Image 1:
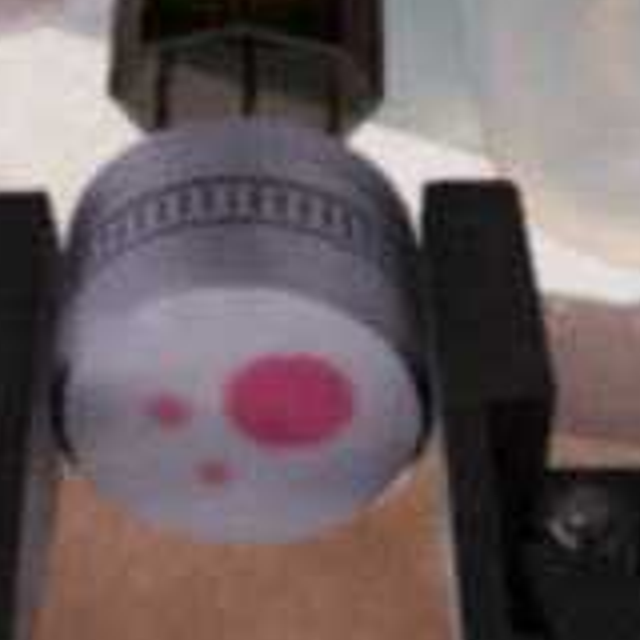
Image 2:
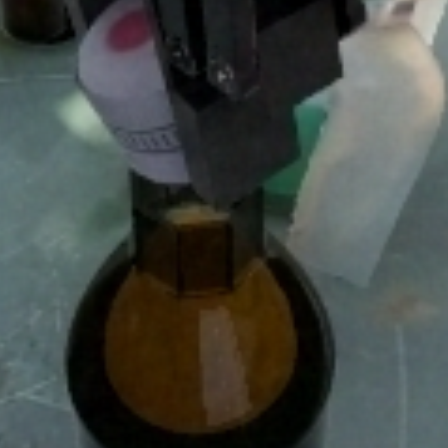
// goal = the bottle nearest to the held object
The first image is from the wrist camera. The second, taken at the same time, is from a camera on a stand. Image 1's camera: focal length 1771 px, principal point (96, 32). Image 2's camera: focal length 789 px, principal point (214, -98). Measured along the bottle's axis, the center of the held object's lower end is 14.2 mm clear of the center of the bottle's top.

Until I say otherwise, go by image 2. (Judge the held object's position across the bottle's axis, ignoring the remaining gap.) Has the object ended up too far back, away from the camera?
Yes

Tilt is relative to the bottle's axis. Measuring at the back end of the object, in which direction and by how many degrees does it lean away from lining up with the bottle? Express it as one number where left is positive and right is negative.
+22°

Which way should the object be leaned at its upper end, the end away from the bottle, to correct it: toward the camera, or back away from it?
Back away from it

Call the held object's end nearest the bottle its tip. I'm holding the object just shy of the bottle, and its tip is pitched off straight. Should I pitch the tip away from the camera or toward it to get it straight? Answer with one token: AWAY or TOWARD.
TOWARD

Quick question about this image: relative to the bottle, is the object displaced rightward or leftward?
It's displaced rightward.

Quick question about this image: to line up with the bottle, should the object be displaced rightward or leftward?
It should be displaced leftward.
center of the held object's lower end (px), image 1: (240, 257)
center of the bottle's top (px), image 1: (244, 99)
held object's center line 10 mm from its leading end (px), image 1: (240, 342)
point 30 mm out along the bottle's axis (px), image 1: (232, 434)
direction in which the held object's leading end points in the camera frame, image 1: [0.07, -0.55, 0.83]
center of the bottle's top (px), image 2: (195, 180)
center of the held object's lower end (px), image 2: (201, 107)
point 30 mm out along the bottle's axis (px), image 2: (190, 28)
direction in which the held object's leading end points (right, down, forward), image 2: [0.38, 0.78, 0.50]
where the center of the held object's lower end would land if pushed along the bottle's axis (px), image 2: (203, 176)
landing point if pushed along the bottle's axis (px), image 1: (245, 108)
